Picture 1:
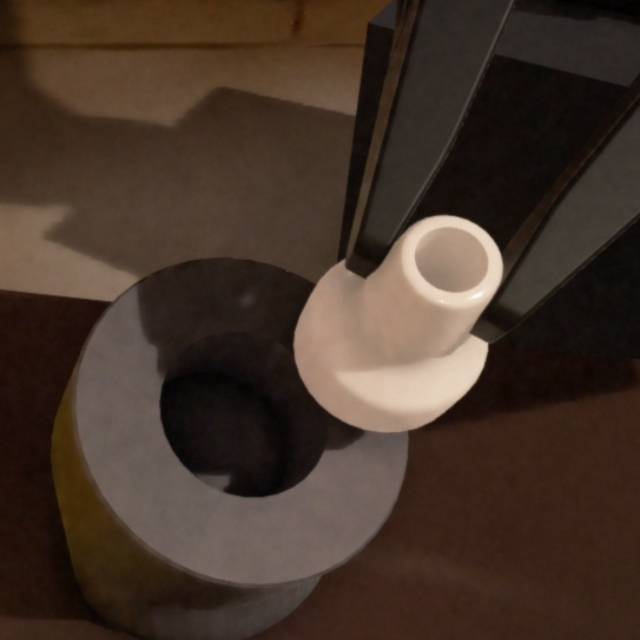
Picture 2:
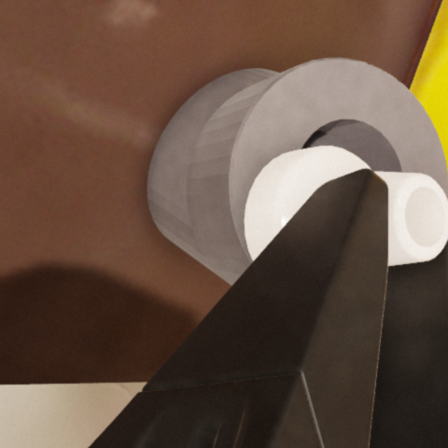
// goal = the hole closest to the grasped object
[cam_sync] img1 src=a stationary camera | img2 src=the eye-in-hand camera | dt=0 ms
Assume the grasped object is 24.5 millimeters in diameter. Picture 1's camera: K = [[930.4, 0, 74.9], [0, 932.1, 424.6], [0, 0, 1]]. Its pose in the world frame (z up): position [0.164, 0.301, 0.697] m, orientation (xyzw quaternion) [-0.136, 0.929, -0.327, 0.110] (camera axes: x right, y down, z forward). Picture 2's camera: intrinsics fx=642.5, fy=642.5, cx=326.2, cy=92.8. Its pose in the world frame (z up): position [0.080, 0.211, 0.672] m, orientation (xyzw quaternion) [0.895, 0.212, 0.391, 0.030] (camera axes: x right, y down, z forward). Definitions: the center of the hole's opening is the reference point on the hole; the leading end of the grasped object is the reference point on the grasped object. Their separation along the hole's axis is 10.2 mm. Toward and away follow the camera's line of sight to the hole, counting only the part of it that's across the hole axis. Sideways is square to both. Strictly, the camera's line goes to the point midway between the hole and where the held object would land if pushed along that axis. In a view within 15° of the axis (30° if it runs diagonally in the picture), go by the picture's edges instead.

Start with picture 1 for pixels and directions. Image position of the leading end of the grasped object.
[378, 352]

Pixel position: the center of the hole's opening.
[245, 412]

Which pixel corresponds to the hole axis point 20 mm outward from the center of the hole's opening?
[295, 361]

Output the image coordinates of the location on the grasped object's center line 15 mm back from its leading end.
[413, 308]

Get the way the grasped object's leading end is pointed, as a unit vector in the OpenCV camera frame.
[0.02, 0.30, 0.95]

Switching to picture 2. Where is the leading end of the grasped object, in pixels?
[302, 221]

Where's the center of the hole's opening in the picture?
[351, 183]

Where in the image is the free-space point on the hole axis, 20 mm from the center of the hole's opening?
[412, 178]

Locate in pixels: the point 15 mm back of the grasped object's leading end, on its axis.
[361, 219]

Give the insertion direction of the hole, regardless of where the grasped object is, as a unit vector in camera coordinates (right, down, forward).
[-0.50, 0.16, 0.85]

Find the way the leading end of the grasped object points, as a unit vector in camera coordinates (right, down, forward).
[-0.64, 0.17, 0.75]

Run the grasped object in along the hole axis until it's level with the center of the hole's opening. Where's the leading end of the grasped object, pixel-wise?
[276, 221]

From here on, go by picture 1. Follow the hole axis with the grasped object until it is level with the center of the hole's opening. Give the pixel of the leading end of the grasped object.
[348, 377]

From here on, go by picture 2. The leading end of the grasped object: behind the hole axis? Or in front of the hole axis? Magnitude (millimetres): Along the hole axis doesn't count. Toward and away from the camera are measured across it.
16.9 mm in front

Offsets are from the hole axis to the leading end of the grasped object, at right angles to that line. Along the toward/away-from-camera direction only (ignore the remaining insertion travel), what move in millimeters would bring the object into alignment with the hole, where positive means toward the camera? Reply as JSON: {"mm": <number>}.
{"mm": -16.9}

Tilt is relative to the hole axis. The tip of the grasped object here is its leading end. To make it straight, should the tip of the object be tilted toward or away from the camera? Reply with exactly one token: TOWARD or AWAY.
AWAY

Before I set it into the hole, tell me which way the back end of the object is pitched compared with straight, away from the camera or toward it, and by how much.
Away from the camera by 10°

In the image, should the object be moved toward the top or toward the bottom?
Top

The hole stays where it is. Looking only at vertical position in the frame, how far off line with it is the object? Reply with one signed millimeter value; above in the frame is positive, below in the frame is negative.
-6.6 mm
